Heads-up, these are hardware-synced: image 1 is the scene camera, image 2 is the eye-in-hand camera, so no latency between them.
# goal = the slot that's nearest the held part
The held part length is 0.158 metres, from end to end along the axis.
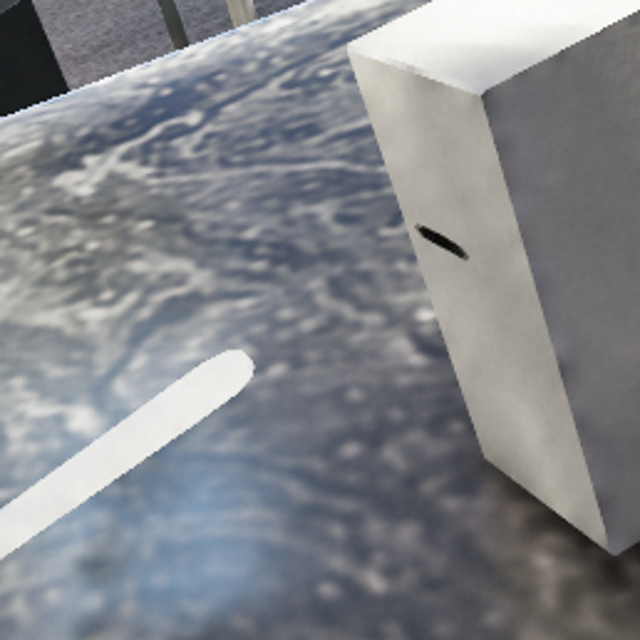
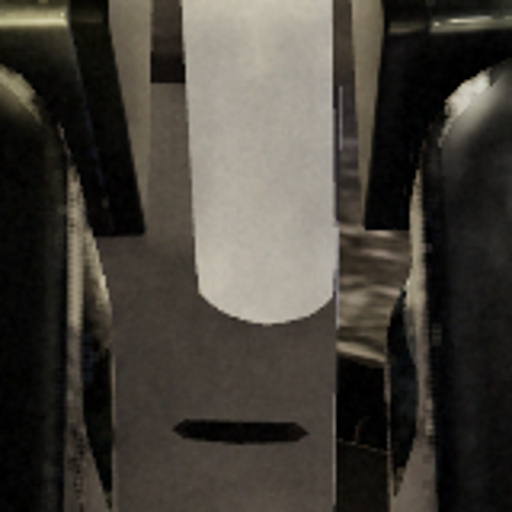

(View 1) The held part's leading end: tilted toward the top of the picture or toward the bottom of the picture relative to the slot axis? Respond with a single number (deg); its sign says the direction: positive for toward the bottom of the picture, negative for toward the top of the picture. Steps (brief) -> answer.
Leading end at (247, 356)
30 mm back along its center line: (71, 485)
If it were straight, that would be at (56, 462)
The difference has a component of 27.3 px toward the bottom of the picture
At about 7.39 px/mm, that's 27.3 / 7.39 = 3.7 mm
Its rear end leans asin(3.7 / 30) = 7° that way, so its leading end points toward the top of the picture
Answer: -7
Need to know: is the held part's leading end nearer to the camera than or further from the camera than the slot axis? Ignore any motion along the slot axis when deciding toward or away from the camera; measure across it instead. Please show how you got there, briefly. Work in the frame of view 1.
View 1: leading end at (247, 356), slot at (440, 240)
View 2: leading end at (268, 317), slot at (239, 432)
Let g be the gap along the axis, d the offset away from view 1's camera, and s the offset downward in view 1
s ≈ 1.1 mm
In view 1 it looks 31.3 mm out along the axis: 0.94 g + 0.35 d = 31.3
In view 2 it looks 5.0 mm across the axis (right is positive): 0.97 d - 0.25 s = 5.0
Solving: g = 31.3 mm, d = 5.4 mm
Answer: Further
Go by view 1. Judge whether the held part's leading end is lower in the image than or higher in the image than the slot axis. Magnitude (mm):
1.1 mm lower
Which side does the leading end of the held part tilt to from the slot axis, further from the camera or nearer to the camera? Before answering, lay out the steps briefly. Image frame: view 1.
If it were straight, the held part would be seen about 79° from end-on
It's seen about 82° from end-on
Its rear end leans 82 - 79 = 3° further from the camera, so its leading end points nearer to the camera
Answer: Nearer
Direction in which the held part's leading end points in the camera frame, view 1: [0.79, -0.59, 0.16]
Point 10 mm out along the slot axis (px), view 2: (235, 409)
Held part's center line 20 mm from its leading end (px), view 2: (259, 213)
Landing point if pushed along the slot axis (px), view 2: (277, 404)
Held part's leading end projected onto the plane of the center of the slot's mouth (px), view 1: (432, 253)
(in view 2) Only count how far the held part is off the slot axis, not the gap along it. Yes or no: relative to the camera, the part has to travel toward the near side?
Yes
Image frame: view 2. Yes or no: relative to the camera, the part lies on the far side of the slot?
Yes
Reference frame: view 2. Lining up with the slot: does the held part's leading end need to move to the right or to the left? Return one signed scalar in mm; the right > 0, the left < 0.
-4.8
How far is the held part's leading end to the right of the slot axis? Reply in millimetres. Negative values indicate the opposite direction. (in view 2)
4.8
